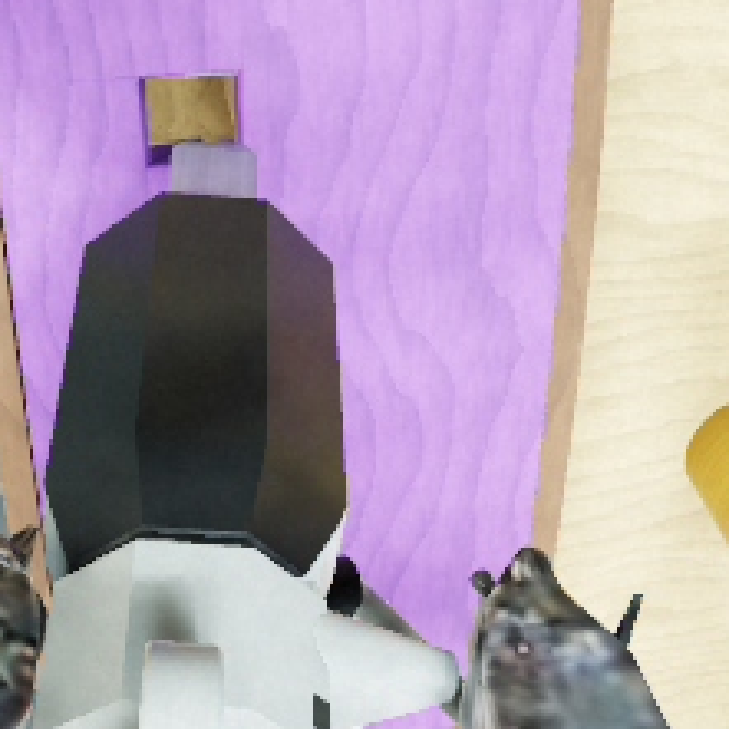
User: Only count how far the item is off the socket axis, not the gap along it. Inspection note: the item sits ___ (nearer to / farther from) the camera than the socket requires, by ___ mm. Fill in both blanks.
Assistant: Farther from, 4.6 mm
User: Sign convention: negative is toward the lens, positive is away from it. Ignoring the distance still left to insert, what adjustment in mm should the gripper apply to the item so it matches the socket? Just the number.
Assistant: -4.6
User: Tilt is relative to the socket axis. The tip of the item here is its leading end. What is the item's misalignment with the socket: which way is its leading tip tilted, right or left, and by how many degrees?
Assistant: Right, 7.9 degrees
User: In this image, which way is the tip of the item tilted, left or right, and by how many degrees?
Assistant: Right, 7.9 degrees
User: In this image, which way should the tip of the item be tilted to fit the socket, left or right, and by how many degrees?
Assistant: Left, 7.9 degrees
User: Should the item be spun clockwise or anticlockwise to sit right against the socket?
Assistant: anticlockwise
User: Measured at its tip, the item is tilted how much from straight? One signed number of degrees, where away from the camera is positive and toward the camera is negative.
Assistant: -7.3°
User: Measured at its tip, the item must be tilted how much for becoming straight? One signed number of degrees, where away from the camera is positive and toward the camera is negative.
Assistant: +7.3°
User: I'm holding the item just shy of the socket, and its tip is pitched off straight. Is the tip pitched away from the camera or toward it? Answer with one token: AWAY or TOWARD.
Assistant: TOWARD
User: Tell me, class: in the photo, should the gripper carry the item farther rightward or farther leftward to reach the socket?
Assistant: It should carry it farther leftward.
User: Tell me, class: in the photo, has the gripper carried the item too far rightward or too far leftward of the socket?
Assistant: It has carried it too far rightward.
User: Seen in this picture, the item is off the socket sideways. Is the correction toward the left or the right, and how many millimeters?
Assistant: Toward the left, 1.5 mm
